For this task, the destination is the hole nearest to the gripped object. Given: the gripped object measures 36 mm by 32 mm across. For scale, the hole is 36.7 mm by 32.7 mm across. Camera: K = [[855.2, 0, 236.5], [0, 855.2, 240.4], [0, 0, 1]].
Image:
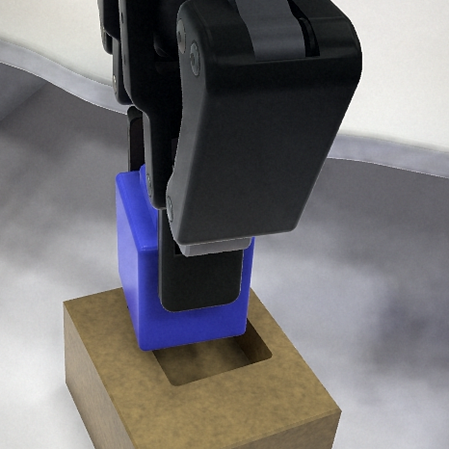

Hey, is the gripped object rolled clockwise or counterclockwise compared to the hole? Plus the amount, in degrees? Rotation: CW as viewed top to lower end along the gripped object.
10.2° clockwise
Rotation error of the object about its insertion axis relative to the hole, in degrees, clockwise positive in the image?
+10.2
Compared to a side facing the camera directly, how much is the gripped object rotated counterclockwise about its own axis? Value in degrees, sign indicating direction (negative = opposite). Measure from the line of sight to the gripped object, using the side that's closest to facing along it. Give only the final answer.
14.7
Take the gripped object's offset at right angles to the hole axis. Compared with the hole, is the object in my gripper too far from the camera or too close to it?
It's too far from the camera.
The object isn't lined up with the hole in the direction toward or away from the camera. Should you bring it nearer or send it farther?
Nearer
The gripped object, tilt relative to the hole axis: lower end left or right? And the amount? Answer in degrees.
2.1° right
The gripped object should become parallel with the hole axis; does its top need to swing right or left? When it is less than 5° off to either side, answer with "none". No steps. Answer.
none
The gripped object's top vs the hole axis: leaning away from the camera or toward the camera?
Toward
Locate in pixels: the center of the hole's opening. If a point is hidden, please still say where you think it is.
(198, 330)
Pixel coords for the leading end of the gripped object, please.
(179, 303)
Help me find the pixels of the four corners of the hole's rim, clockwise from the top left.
(125, 304), (220, 280), (274, 357), (172, 387)
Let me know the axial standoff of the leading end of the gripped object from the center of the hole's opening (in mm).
3.1
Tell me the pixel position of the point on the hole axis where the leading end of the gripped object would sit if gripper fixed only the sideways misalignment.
(199, 322)
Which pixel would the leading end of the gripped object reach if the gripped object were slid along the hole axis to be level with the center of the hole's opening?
(179, 310)
